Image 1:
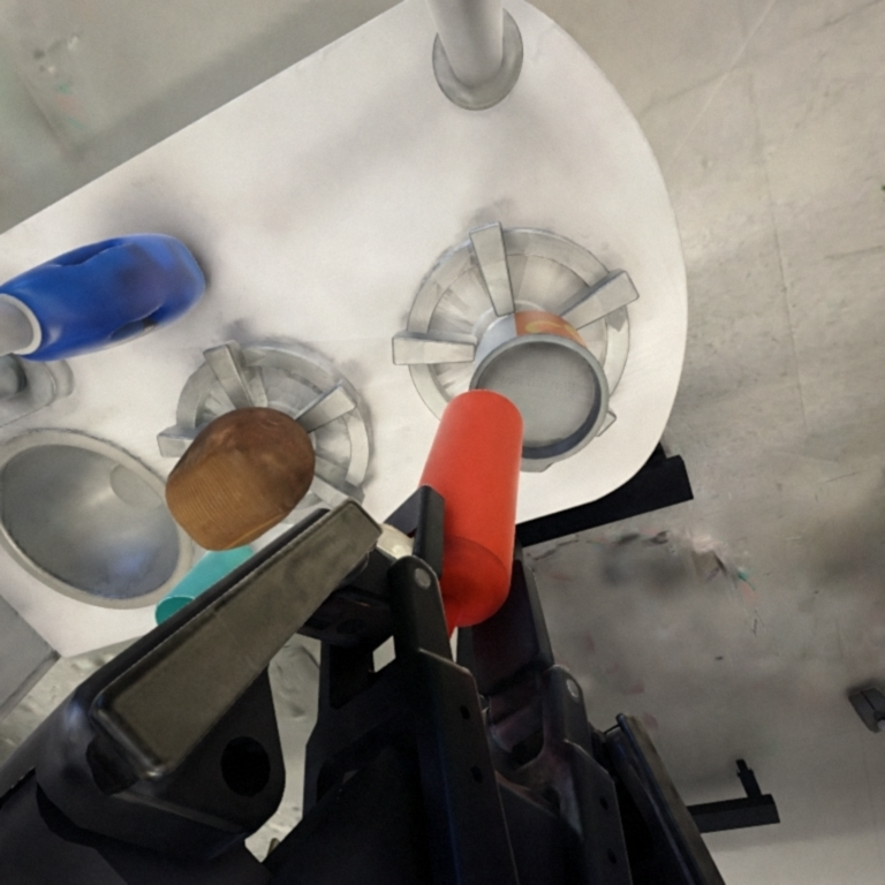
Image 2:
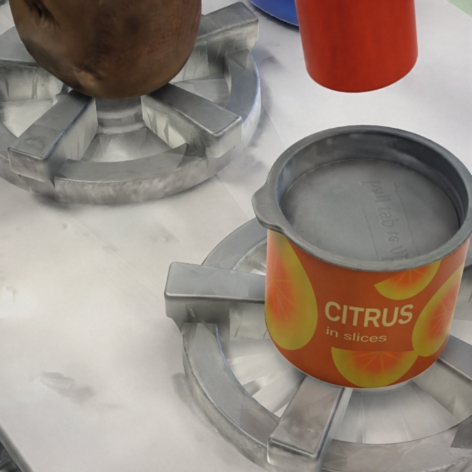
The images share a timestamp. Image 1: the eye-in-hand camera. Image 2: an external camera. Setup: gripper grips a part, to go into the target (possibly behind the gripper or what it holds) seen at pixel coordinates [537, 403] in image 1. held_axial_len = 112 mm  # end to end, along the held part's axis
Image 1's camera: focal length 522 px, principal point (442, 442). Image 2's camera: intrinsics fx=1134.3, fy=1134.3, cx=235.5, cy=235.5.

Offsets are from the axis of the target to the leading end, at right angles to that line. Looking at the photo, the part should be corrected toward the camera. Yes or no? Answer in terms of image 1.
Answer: No

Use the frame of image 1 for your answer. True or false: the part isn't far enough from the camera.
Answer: True

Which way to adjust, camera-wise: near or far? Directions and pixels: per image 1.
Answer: Far.

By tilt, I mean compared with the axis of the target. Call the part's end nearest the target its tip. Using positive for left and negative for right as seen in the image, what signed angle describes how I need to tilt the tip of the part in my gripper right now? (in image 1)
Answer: 7°

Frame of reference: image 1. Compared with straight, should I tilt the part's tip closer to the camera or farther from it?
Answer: Farther from the camera.

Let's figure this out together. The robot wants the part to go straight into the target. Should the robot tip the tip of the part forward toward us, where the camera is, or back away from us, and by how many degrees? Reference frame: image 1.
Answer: Back away from us, 8 degrees.

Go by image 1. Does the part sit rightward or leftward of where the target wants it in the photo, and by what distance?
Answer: Leftward, 24.8 mm

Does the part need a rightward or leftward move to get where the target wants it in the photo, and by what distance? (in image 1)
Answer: Rightward, 24.8 mm
